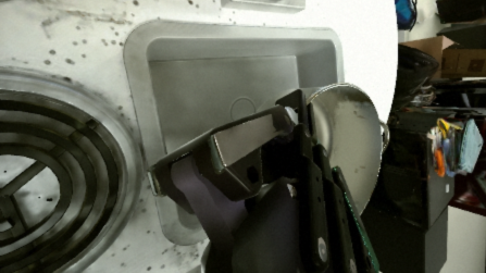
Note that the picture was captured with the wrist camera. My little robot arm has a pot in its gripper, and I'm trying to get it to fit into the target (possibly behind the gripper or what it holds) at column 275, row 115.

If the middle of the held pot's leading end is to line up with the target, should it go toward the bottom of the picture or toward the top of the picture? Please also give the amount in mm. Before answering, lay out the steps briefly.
Leading end at (288, 148), target at (275, 115)
Gap along the axis ≈ 25.1 mm
Pushed straight in, it lands at (272, 144)
Its miss has a component of 29.0 px toward the bottom of the picture
Scale that way ≈ 0.93 px/mm
Offset = 29.0 / 0.93 = 31.2 mm
So: Up, 31.2 mm

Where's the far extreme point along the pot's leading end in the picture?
(322, 152)

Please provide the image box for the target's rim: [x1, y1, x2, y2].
[142, 37, 343, 234]

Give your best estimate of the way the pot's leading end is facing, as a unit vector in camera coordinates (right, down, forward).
[-0.61, -0.12, 0.78]

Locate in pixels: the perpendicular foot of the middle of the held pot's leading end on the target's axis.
(291, 117)

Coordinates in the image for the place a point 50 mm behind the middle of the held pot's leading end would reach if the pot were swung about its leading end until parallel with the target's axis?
(328, 158)
